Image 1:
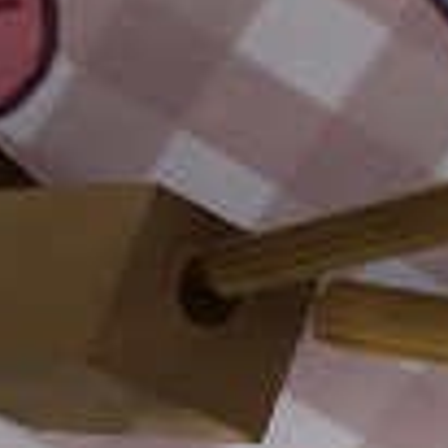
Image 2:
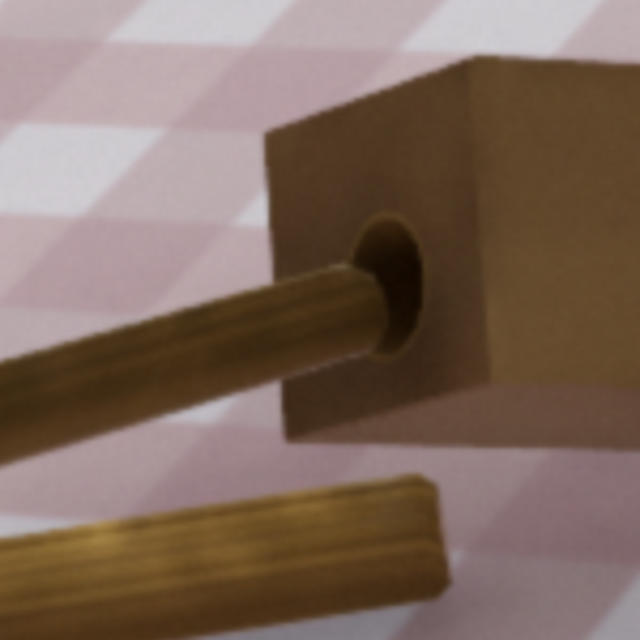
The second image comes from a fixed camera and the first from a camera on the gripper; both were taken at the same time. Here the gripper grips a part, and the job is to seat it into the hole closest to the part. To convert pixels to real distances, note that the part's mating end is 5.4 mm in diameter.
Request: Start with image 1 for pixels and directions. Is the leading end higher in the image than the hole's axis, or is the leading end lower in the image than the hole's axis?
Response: higher
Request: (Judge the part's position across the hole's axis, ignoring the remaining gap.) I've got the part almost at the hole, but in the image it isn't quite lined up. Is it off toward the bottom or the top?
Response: top
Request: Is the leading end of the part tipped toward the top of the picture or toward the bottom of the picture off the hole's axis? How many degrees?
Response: down, 11°
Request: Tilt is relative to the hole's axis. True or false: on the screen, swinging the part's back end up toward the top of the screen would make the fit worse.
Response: True
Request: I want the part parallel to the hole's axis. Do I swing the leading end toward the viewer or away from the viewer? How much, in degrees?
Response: away, 14°
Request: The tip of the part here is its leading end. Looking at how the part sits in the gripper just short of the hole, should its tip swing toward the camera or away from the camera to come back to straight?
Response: Its tip should swing 14° away from the camera.
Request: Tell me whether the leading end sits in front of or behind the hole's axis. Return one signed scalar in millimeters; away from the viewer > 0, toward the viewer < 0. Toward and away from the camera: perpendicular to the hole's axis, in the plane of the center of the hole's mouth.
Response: -0.8
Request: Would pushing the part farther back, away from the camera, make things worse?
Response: No
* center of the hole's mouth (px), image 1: (211, 290)
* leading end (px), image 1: (217, 272)
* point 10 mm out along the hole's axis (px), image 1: (277, 289)
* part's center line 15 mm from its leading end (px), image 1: (345, 239)
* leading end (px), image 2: (371, 303)
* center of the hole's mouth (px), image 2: (385, 286)
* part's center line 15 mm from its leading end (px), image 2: (132, 374)
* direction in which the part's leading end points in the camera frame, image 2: [0.89, -0.24, 0.39]
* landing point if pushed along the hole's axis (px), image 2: (401, 304)
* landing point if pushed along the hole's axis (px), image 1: (204, 272)
